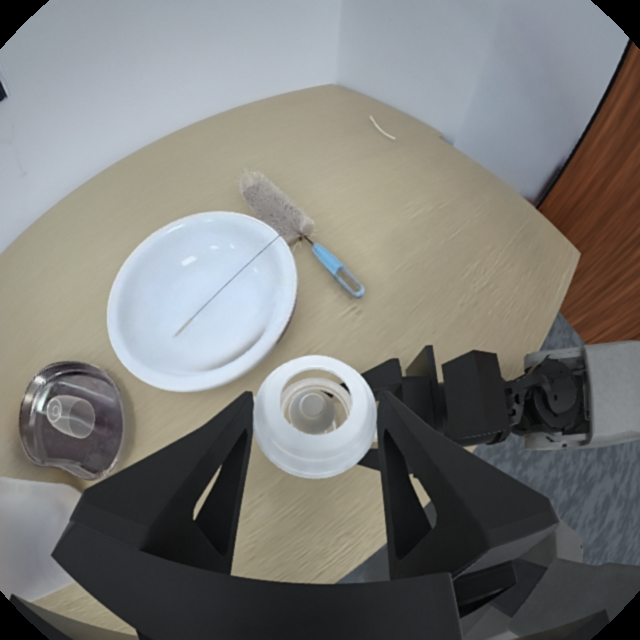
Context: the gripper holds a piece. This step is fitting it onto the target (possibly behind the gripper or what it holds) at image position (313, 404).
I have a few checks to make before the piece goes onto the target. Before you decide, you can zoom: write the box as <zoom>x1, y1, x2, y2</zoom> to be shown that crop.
<zoom>200, 310, 410, 520</zoom>
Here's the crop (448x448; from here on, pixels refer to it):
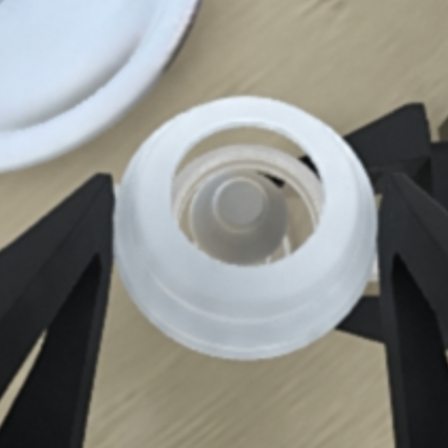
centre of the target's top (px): (241, 201)
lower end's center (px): (244, 229)
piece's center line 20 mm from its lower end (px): (247, 198)
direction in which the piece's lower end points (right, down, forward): [-0.04, 0.57, 0.82]
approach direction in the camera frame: [-0.04, 0.44, 0.90]

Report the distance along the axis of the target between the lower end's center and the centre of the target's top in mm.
Unclear from nearly end-on: probably 0 to 15 mm. A look from the side would settle it.
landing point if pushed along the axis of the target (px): (243, 235)

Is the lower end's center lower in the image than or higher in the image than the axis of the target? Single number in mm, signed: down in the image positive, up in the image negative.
+7.4

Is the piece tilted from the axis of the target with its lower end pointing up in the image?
no

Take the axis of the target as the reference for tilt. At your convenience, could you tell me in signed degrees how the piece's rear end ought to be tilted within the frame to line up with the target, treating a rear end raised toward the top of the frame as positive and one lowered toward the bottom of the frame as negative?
-8°
